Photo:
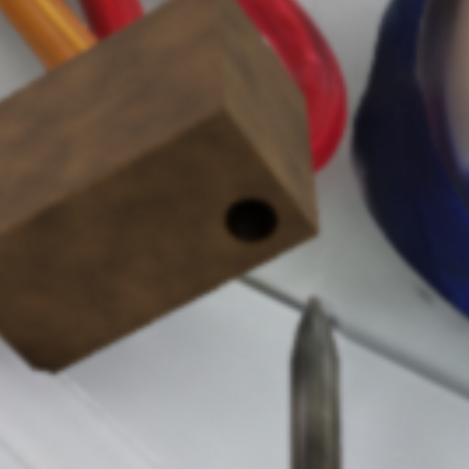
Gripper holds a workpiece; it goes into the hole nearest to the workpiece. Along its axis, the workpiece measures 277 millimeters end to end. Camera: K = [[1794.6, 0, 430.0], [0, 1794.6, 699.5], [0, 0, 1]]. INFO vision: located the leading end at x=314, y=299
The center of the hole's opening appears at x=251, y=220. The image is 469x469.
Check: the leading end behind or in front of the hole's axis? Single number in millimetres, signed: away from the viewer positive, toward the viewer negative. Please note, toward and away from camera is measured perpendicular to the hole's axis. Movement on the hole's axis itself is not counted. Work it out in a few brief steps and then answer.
Leading end at x=314, y=299, hole at x=251, y=220
Gap along the axis ≈ 21.3 mm
Pushed straight in, it lands at x=304, y=200
Its miss has a component of 16.4 px toward the viewer
Scale that way ≈ 6.0 px/mm
Offset = 16.4 / 6.0 = 2.7 mm
=> -2.7
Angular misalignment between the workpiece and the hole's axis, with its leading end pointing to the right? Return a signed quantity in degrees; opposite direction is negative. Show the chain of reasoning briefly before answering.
Leading end at x=314, y=299
20 mm back along its center line: x=312, y=407
If it were straight, that would be at x=324, y=402
The difference has a component of 12.3 px to the left
At about 8.03 px/mm, that's 12.3 / 8.03 = 1.5 mm
Its back end leans asin(1.5 / 20) = 4° that way, so its leading end points to the right
=> 4
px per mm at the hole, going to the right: 7.2
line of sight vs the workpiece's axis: 41 degrees
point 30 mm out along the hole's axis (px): x=261, y=363
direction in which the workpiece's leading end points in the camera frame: [-0.03, -0.81, 0.59]
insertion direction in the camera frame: [-0.10, -0.78, 0.62]
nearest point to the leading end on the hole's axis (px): x=258, y=319
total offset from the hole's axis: 8.1 mm
